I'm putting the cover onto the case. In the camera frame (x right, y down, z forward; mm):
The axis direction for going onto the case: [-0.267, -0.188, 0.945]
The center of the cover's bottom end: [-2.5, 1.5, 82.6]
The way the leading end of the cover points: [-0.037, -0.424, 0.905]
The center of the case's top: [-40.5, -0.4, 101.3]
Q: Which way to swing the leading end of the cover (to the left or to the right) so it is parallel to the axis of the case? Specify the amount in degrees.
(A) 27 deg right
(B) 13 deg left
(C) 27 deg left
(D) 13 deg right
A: B
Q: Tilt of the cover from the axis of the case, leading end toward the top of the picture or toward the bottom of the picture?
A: Up
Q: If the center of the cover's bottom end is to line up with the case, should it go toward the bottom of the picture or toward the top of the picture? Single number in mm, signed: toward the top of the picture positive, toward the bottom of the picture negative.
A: -2
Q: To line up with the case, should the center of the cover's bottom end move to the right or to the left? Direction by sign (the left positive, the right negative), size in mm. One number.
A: 32
